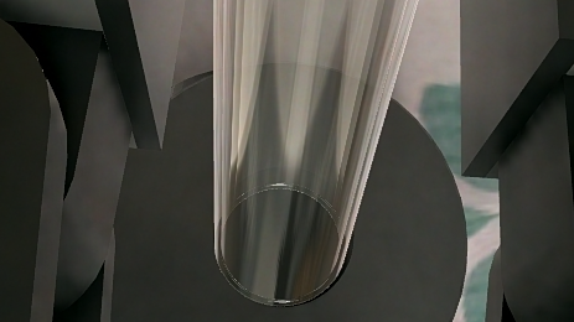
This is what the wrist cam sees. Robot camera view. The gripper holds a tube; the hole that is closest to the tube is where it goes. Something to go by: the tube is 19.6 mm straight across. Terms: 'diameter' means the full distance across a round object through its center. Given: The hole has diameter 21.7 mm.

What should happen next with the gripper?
Swing the tube's back end 12.8° down in the image, pivoting on its leading end. Move the tube 0.002 m up in the image. Then guide it straight in.
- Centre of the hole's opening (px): (284, 234)
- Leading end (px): (280, 243)
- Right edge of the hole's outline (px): (354, 236)
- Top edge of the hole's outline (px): (285, 166)
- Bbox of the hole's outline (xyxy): [213, 166, 353, 306]
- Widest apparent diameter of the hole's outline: 141 px
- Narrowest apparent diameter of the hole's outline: 139 px
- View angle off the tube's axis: 22.9°
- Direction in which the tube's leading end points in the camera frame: [-0.10, 0.55, 0.83]
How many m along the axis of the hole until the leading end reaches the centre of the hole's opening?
Unclear from nearly end-on: roughly 0.002 to 0.018 m. A look from the side would help.
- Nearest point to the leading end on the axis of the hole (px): (285, 229)
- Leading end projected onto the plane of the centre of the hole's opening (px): (279, 248)
